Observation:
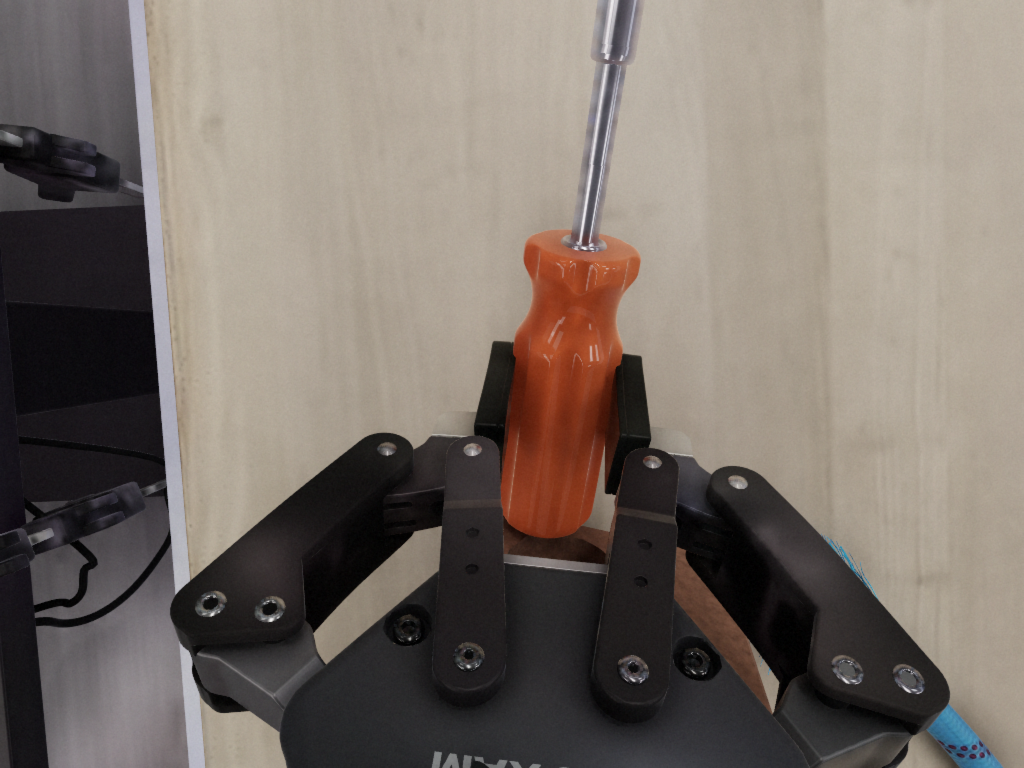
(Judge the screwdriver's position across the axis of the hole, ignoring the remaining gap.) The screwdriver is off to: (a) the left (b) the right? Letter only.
a

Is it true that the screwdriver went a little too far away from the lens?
Yes

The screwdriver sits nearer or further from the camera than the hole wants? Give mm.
Further, 17.3 mm.

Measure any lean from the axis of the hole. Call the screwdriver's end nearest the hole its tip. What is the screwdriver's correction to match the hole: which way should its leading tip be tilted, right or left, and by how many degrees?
Left, 6 degrees

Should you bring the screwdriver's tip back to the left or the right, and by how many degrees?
The left, 6°

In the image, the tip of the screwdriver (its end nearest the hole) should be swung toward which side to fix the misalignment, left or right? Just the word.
left

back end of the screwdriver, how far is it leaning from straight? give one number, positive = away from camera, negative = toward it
-5°

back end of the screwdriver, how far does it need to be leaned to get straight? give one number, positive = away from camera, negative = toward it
+5°
